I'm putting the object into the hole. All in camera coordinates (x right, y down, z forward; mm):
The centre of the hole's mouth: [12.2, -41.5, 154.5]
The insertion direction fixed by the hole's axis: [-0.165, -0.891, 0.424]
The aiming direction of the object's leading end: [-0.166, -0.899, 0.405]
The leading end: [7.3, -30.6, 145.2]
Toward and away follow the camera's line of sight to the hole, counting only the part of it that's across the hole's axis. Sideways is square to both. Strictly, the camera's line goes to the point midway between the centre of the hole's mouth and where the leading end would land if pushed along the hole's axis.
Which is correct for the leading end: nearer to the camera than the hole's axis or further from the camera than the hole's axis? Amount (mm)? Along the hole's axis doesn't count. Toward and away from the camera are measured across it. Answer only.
5.1 mm nearer

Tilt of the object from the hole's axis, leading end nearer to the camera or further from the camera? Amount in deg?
1° nearer

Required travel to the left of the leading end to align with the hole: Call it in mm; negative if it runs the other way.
-6.2
